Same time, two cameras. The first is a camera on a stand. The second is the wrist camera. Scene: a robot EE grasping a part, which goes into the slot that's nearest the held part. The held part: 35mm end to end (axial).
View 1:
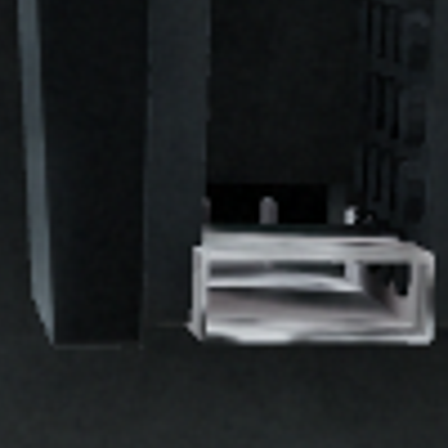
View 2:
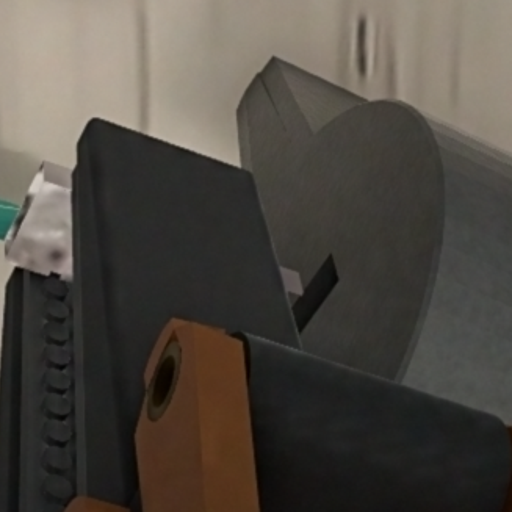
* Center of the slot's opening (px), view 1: [240, 228]
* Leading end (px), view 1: [232, 231]
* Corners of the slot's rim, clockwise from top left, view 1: [135, 181], [346, 185], [344, 275], [133, 271]
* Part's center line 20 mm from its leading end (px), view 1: [276, 267]
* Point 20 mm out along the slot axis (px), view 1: [247, 258]
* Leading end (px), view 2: [292, 295]
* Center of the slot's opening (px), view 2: [306, 305]
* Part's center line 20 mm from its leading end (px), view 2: [142, 247]
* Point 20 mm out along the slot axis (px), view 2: [165, 246]
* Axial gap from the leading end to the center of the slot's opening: 2.3 mm
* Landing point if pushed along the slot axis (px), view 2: [308, 302]
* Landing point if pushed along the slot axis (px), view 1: [231, 228]

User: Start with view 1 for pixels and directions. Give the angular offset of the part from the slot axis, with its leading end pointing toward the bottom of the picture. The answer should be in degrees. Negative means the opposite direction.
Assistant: -1

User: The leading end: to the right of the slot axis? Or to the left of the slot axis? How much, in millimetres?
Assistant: 0.5 mm left
